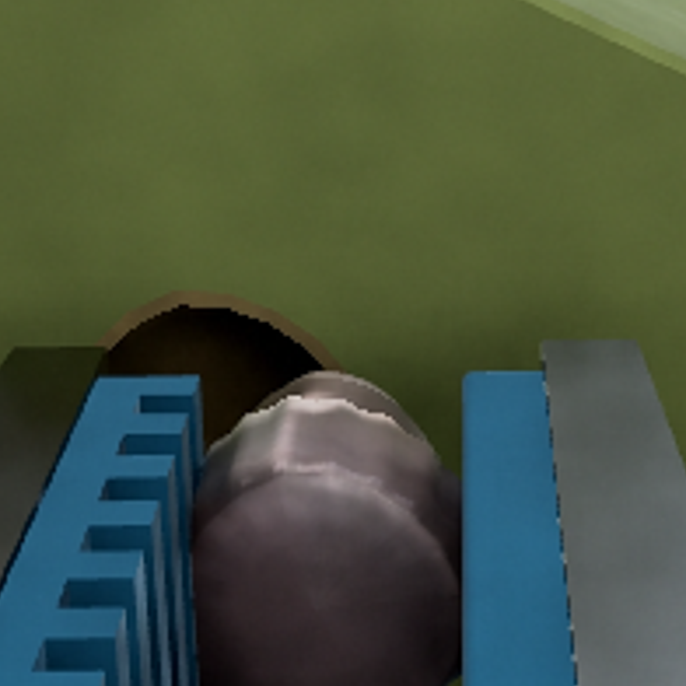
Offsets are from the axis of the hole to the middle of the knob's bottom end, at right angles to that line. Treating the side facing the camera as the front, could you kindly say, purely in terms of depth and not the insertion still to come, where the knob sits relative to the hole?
In front of it

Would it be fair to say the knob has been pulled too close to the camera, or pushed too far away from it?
pulled

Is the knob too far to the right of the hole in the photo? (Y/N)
Y

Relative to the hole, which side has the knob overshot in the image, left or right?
Right
